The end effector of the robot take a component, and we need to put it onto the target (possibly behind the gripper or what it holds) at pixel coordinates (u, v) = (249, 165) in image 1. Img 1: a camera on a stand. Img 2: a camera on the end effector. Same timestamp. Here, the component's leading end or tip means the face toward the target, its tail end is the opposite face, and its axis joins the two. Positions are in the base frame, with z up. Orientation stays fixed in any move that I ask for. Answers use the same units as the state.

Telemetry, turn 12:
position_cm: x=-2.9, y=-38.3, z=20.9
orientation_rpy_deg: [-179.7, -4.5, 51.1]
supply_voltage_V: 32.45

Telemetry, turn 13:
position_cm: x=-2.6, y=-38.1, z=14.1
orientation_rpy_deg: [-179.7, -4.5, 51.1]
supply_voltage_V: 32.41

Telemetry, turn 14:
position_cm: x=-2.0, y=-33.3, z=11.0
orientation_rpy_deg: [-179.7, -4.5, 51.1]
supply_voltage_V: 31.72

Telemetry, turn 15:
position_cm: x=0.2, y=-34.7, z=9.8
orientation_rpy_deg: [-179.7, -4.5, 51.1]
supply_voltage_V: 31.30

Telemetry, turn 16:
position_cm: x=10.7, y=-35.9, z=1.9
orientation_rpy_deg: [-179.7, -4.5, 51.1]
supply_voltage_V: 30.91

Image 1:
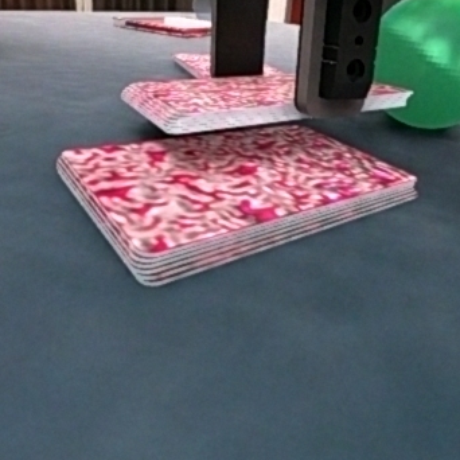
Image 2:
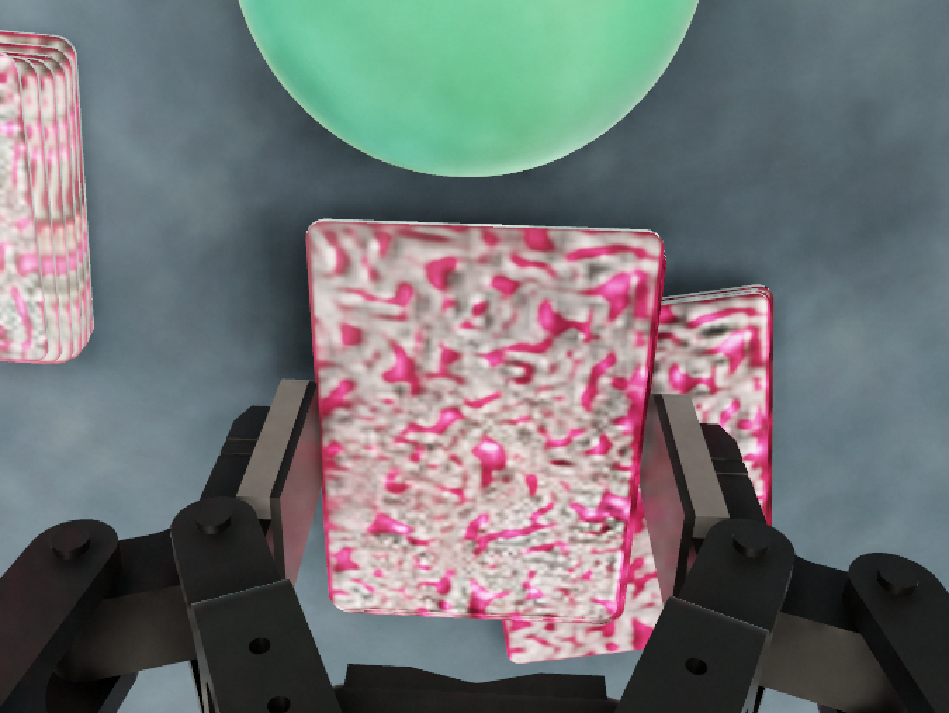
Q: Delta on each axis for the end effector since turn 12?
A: x=13.6, y=2.4, z=-19.0
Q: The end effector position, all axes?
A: x=10.7, y=-35.9, z=1.9
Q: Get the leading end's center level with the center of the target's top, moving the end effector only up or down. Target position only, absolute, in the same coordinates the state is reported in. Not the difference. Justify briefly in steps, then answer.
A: Now at x=10.7, y=-35.9, z=1.9
Move by x=0.0, y=0.0, z=-1.1
x: 10.7 + 0.0 = 10.7
y: -35.9 + 0.0 = -35.9
z: 1.9 - 1.1 = 0.8
=> x=10.7, y=-35.9, z=0.8
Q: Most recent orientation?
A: [-179.7, -4.5, 51.1]
